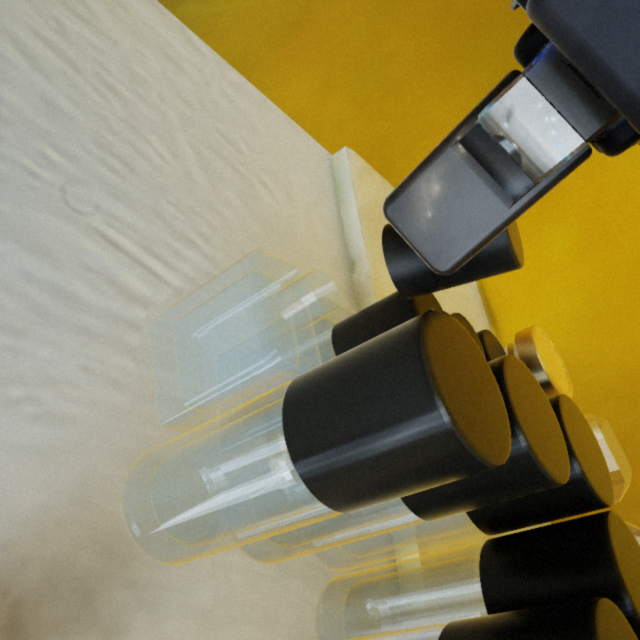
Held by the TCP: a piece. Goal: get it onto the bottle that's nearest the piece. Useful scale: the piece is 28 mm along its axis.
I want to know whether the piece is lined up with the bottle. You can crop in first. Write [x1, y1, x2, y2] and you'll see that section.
[260, 120, 580, 440]
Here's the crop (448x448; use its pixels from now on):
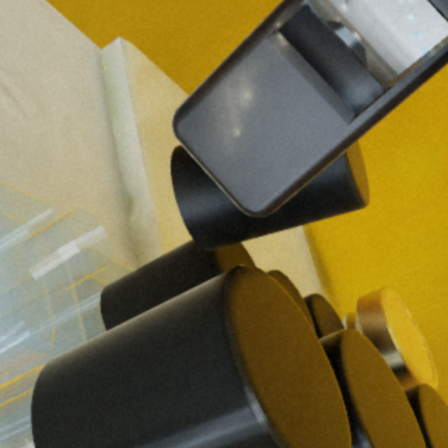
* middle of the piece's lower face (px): (194, 198)
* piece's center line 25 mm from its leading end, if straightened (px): (324, 124)

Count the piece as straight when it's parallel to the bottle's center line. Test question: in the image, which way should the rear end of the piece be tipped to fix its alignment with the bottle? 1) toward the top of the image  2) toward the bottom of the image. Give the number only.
1

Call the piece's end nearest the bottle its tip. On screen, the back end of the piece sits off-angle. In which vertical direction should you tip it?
Up
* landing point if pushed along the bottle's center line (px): (106, 248)
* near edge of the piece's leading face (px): (178, 208)
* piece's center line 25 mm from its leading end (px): (337, 153)
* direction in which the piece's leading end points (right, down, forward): [-0.85, 0.24, 0.47]

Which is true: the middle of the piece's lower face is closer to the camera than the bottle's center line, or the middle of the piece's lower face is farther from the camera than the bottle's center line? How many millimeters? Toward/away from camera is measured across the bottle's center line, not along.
farther, 2.9 mm

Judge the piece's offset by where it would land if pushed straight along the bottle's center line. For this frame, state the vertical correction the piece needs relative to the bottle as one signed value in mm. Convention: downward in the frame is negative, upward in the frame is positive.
+3.1 mm

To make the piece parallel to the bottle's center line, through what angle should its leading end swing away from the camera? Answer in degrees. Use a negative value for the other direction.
2

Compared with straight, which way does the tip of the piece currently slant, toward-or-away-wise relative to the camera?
Toward the camera
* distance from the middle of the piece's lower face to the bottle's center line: 4.2 mm
